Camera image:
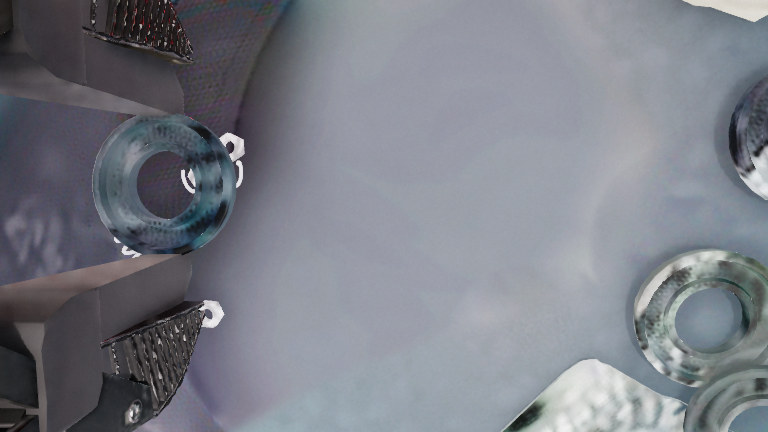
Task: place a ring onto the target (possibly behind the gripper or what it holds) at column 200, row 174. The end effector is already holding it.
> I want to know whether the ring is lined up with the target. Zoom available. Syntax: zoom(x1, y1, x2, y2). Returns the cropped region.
zoom(40, 60, 280, 300)
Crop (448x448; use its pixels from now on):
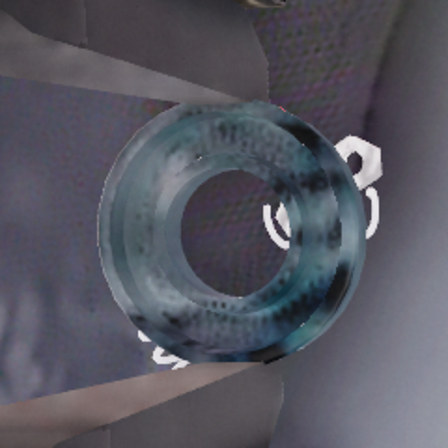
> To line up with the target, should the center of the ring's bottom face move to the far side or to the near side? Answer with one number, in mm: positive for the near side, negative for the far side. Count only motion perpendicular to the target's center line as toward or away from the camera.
8.6
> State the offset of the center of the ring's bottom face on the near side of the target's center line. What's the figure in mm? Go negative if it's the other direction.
-8.6
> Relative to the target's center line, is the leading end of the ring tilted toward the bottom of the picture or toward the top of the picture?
down
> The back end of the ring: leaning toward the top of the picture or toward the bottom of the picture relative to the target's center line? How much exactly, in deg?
up, 2 degrees
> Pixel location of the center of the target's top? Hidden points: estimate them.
(300, 213)
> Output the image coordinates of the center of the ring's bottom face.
(240, 233)
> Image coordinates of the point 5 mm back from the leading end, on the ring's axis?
(226, 233)
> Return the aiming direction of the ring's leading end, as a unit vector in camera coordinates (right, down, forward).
[0.10, -0.05, 0.99]
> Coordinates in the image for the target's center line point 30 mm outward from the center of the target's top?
(215, 214)
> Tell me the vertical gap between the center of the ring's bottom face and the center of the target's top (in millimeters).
6.0 mm
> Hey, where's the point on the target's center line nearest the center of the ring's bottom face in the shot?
(285, 213)
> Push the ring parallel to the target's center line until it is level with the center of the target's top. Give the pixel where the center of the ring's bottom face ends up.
(256, 232)
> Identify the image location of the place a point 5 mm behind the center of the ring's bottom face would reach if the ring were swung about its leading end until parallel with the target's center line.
(226, 234)
